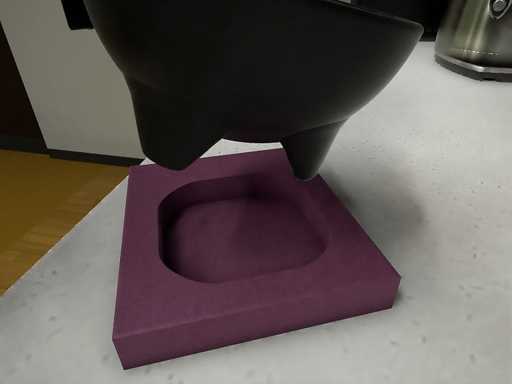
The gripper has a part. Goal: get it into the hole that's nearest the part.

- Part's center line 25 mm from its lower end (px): (237, 81)
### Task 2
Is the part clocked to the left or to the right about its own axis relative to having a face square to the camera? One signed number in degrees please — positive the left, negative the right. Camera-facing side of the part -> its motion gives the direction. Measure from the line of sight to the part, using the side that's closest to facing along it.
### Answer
-15
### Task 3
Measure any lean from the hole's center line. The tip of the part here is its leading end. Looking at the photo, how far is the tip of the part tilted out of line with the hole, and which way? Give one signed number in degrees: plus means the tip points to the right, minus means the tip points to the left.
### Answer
-14°
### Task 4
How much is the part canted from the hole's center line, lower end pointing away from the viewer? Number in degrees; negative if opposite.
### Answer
0
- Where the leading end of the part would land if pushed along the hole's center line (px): (231, 213)
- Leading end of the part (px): (226, 135)
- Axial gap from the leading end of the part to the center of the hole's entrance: 44.2 mm
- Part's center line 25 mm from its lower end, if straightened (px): (223, 80)
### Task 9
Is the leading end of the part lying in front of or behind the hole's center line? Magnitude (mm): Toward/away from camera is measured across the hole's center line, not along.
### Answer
3.2 mm behind
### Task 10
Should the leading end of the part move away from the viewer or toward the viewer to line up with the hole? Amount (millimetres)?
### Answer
3.2 mm toward
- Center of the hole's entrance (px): (240, 216)
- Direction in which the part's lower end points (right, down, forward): [-0.23, 0.83, 0.51]
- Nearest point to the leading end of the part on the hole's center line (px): (237, 138)
